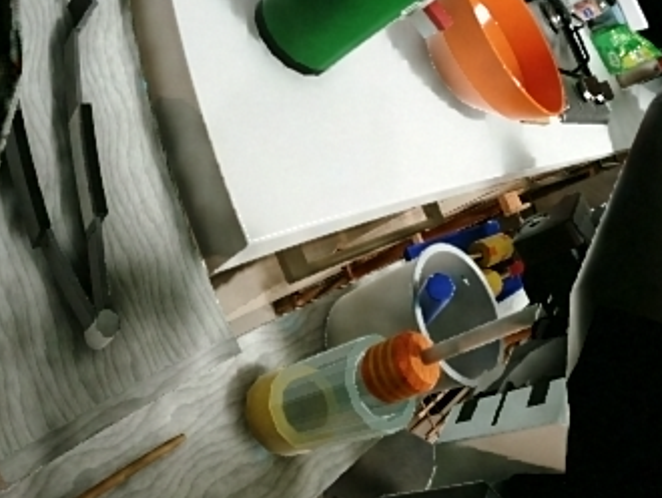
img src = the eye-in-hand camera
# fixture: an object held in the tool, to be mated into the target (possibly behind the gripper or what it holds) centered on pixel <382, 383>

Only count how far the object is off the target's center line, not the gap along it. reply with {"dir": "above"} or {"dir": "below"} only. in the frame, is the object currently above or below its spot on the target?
{"dir": "above"}

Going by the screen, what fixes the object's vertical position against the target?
Bring it lower

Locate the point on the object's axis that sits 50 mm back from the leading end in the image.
(474, 338)

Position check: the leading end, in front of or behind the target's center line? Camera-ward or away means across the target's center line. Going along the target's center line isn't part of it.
In front

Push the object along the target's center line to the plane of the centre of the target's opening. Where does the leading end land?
(359, 382)

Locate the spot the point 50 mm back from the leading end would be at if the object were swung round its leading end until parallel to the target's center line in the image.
(469, 347)

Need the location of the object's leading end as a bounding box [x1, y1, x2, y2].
[359, 351, 394, 402]

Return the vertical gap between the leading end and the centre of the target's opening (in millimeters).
12 mm

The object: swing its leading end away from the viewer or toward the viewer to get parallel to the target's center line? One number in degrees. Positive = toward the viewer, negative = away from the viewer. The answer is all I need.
-7

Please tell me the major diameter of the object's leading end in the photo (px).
54 px

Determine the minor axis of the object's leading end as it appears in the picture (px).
32 px

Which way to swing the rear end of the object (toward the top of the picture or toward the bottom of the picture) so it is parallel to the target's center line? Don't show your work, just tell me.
Down

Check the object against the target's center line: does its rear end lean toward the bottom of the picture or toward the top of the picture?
Up

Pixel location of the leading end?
(377, 376)

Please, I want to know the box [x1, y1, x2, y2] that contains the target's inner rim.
[355, 346, 408, 420]

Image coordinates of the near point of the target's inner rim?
(357, 391)
